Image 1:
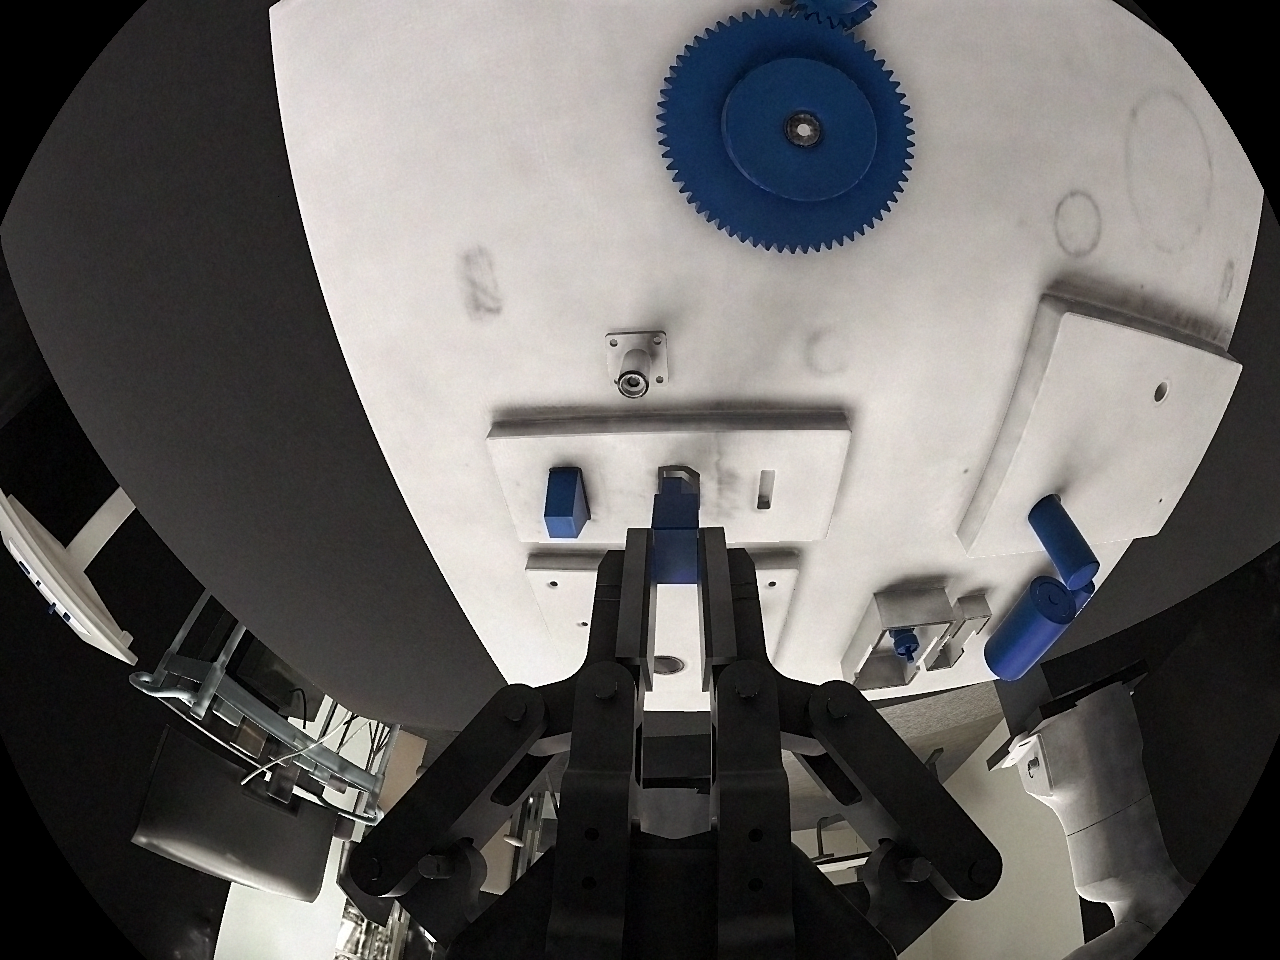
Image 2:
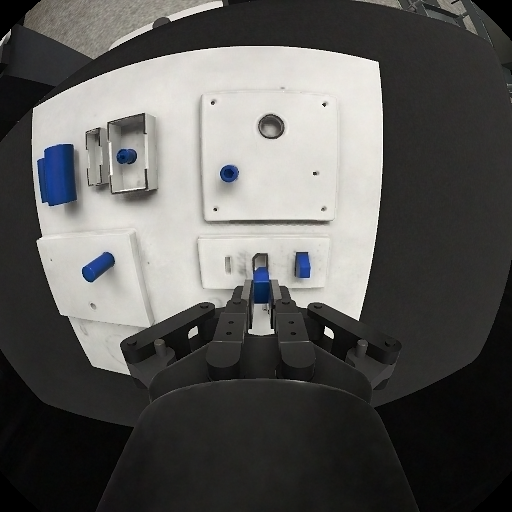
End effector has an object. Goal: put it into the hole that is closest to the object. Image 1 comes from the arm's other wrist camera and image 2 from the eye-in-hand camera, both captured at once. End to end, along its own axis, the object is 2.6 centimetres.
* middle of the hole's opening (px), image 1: (679, 492)
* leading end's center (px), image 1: (678, 500)
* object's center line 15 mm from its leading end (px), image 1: (677, 532)
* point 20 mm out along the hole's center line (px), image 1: (678, 536)
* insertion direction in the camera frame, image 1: [0.07, -0.63, 0.77]
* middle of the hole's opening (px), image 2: (260, 265)
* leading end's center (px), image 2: (260, 275)
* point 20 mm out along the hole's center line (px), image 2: (260, 275)
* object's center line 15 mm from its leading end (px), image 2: (261, 285)
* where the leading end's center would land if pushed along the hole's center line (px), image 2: (260, 271)
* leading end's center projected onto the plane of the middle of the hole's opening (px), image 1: (678, 480)
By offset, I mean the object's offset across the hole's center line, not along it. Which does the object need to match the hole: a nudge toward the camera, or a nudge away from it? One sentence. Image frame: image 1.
It needs a nudge away from the camera.
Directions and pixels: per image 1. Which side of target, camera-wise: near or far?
Near.
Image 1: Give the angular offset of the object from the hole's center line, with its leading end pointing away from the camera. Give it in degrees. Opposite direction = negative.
5.1
